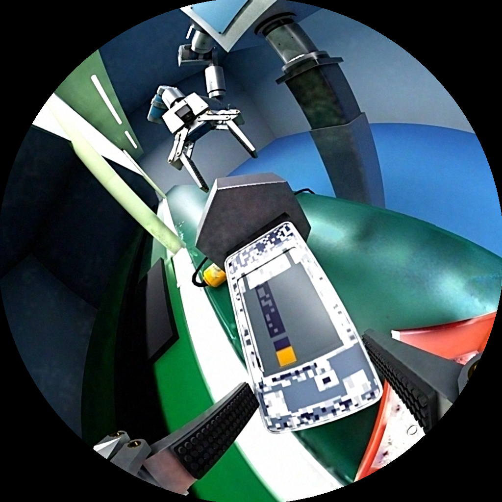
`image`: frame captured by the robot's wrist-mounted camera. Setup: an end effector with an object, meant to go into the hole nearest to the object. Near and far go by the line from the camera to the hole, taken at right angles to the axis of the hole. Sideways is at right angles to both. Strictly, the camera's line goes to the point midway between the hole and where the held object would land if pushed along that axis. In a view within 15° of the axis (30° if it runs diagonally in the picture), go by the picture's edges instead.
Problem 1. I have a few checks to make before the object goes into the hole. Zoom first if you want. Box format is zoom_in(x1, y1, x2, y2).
zoom_in(150, 192, 460, 502)
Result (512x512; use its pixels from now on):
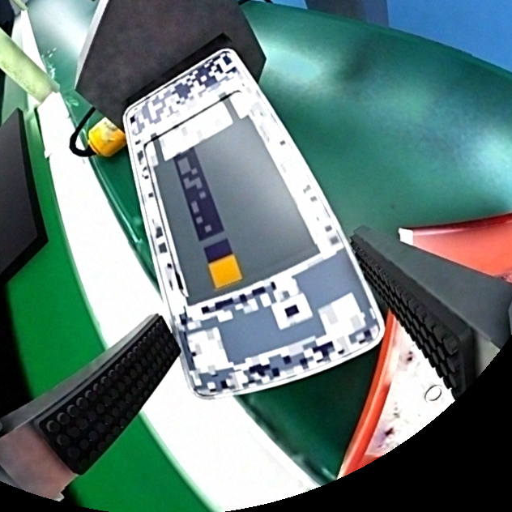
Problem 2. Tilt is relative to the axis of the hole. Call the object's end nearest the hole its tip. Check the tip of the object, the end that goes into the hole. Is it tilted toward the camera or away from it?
Toward the camera
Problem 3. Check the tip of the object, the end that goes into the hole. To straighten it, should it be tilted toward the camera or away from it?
Away from it
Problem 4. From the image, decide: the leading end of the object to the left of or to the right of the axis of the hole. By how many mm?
2 mm left
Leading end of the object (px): (175, 81)
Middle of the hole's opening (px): (176, 73)
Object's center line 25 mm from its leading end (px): (187, 110)
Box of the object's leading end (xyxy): [126, 47, 227, 112]
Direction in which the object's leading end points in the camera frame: [-0.24, -0.69, 0.69]
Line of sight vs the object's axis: 44°
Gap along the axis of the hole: 10 mm
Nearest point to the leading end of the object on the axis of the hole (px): (179, 80)
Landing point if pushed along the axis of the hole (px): (172, 73)
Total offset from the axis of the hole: 2 mm
